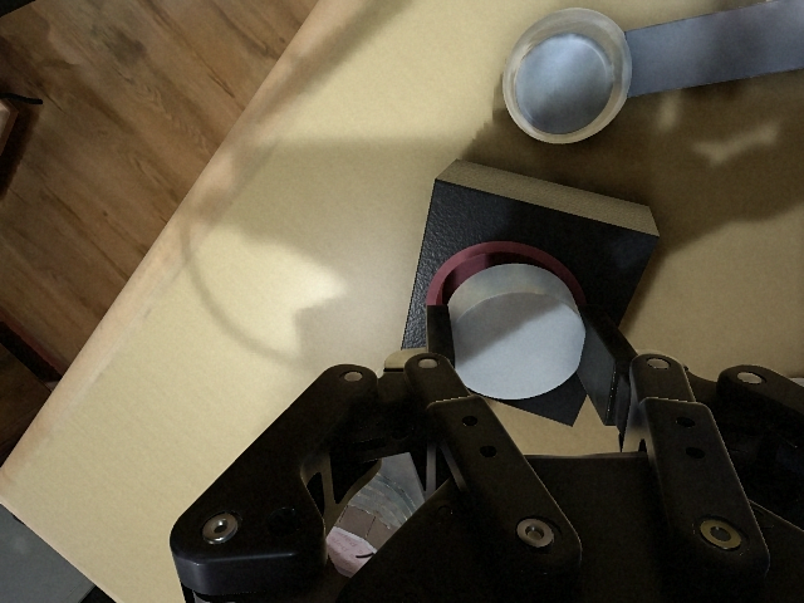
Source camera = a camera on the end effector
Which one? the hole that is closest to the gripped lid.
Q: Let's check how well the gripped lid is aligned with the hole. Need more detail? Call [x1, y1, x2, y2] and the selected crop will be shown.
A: [390, 140, 660, 410]
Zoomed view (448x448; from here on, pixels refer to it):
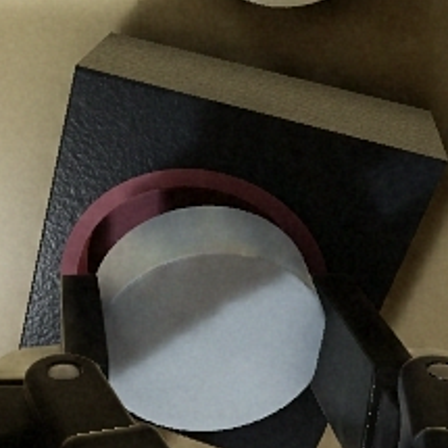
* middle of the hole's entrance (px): (188, 294)
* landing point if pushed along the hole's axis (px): (202, 283)

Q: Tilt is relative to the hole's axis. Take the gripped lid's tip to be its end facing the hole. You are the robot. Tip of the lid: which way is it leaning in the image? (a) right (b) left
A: b
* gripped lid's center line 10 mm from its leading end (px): (204, 327)

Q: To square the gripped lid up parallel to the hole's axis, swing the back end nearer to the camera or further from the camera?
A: nearer

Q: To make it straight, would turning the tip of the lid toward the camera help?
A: No

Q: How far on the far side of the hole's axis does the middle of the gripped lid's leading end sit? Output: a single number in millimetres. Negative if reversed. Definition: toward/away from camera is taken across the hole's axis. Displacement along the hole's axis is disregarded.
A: -3.6

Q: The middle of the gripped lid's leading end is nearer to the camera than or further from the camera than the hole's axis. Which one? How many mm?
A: 3.6 mm nearer
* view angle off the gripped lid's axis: 36.7 degrees
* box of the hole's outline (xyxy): [76, 186, 311, 391]
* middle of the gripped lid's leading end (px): (198, 298)
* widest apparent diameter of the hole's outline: 236 px
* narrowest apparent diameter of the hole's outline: 202 px
